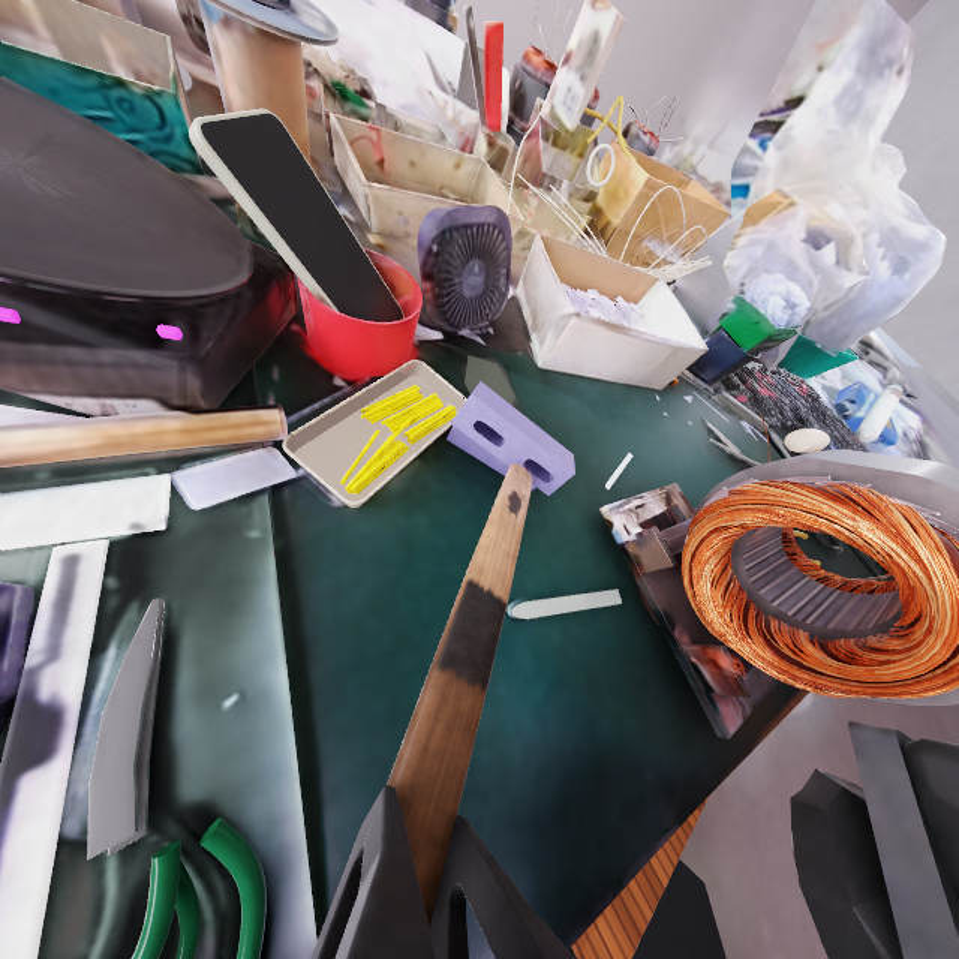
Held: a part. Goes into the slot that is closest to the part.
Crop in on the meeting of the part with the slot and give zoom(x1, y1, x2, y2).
zoom(480, 430, 630, 580)
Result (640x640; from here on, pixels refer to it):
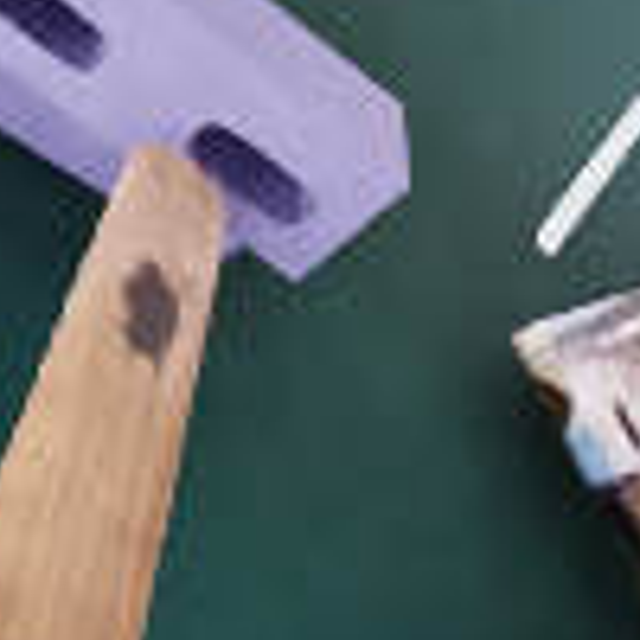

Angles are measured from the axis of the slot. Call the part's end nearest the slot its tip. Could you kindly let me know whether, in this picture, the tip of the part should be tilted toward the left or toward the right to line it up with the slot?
The tip should be tilted toward the left.

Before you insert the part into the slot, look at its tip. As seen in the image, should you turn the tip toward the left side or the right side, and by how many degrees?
The left side, 4.5 degrees

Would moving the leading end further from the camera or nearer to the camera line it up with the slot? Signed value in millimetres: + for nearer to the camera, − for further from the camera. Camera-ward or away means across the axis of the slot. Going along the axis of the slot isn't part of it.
-1

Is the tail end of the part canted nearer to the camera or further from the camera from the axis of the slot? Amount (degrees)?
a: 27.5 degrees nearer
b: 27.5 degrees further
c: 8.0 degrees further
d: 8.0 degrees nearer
c
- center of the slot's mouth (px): [253, 176]
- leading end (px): [185, 162]
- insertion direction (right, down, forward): [0.21, -0.55, 0.81]
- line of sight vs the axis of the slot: 32.0 degrees
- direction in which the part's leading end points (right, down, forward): [0.29, -0.65, 0.71]
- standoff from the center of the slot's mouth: 1 mm
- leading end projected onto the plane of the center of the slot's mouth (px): [186, 160]
